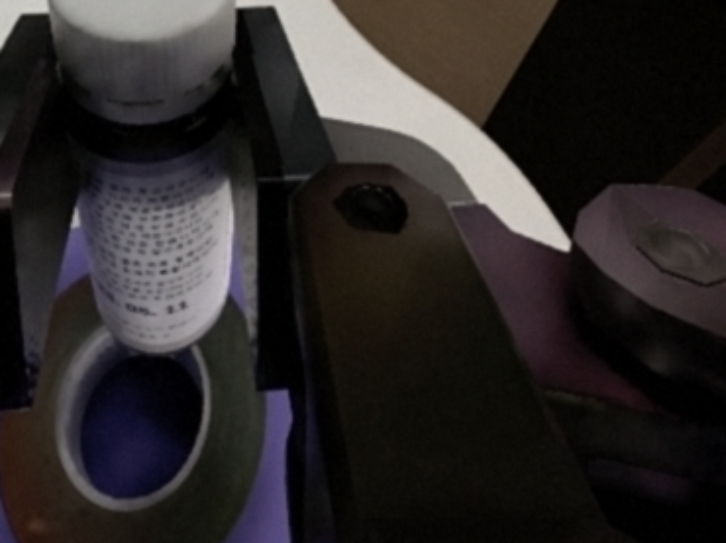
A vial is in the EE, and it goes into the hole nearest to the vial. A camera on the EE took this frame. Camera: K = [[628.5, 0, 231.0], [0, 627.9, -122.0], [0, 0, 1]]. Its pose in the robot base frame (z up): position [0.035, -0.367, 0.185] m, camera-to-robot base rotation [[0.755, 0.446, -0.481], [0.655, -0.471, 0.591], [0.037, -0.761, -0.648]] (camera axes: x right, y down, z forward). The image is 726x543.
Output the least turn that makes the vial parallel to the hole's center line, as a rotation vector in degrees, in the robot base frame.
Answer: [4, 4, 0]
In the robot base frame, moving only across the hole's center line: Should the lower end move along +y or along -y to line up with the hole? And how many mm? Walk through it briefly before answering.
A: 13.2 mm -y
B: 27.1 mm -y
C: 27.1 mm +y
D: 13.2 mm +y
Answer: Move right ≈ -5.6 mm, along [0.76, 0.66, 0.00]
Move toward the bottom of the picture ≈ 12.5 mm, along [0.66, -0.76, 0.00]
y: -5.6 × 0.66 + 12.5 × -0.76 = -13.2 mm
So: A
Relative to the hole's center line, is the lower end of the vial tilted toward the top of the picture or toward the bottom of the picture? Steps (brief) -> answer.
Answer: Lower end at [163, 282]
50 mm back along its center line: [152, 117]
If it were straight, that would be at [150, 150]
The difference has a component of 34.0 px toward the top of the picture
At about 7.21 px/mm, that's 34.0 / 7.21 = 4.7 mm
Its top leans asin(4.7 / 50) = 5° that way, so its lower end points toward the bottom of the picture
So: down
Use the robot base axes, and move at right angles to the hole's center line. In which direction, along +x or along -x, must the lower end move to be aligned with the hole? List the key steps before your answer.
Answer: Move right ≈ -5.6 mm, along [0.76, 0.66, 0.00]
Move toward the bottom of the picture ≈ 12.5 mm, along [0.66, -0.76, 0.00]
x: -5.6 × 0.76 + 12.5 × 0.66 = 4.0 mm
So: +x
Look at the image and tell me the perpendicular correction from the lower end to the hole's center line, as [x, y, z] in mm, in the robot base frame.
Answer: [4.0, -13.1, 0.0]
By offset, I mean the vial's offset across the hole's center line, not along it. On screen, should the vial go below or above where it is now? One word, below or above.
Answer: below
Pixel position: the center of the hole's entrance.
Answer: [133, 402]
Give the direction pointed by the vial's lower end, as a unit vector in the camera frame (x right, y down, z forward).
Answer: [-0.03, 0.82, 0.57]
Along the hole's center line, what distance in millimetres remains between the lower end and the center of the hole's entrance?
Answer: Unclear when looking along the axis: about 23 to 40 mm. A look from the side would settle it.
